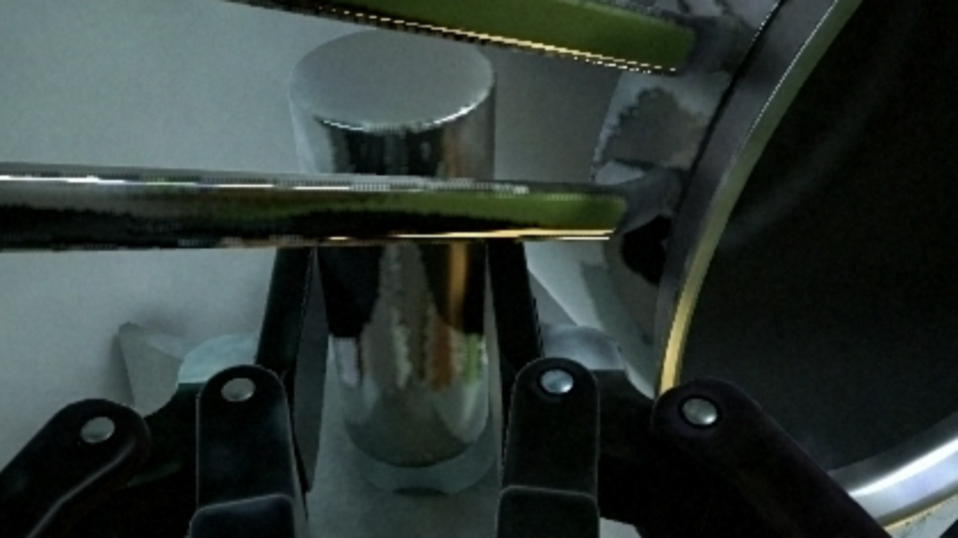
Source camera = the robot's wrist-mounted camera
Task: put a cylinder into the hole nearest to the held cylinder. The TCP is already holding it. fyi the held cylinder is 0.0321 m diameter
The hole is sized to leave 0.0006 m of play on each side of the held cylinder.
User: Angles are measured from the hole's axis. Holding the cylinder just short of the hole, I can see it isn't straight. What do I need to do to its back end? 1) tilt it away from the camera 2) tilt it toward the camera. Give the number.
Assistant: 1
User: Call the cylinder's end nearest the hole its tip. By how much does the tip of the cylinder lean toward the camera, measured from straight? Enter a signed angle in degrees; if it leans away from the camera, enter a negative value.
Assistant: -7°
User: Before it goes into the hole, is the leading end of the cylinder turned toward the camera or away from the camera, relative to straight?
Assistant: away
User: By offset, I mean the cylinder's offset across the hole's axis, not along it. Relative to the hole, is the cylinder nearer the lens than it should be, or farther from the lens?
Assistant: Farther
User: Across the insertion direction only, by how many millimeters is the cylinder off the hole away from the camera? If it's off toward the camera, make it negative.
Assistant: +3.8 mm
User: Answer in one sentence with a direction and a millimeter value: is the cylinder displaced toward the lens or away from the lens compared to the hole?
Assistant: It is displaced 3.8 mm away from the lens.
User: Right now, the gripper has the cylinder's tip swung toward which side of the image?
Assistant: Right
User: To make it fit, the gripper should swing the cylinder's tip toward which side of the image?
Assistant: Left
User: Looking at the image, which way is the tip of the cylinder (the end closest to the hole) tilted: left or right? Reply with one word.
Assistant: right
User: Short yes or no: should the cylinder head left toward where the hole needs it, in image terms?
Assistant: No
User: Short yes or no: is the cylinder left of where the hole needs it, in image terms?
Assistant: Yes
